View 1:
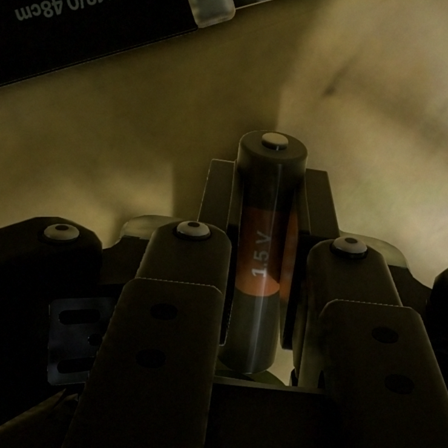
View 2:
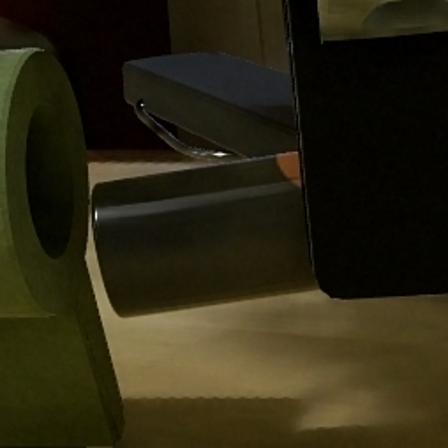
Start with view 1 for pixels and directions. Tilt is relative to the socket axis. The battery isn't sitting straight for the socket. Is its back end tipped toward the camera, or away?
Toward

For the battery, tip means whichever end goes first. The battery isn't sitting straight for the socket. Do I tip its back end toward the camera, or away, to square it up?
Away

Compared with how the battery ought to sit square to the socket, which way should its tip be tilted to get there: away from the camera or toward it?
Toward it

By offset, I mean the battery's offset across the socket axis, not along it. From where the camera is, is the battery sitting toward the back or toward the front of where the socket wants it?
back

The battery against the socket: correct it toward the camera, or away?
toward the camera

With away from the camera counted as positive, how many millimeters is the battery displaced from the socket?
7.7 mm

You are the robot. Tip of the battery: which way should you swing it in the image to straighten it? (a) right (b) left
b

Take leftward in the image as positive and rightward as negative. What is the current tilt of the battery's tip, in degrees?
-7°
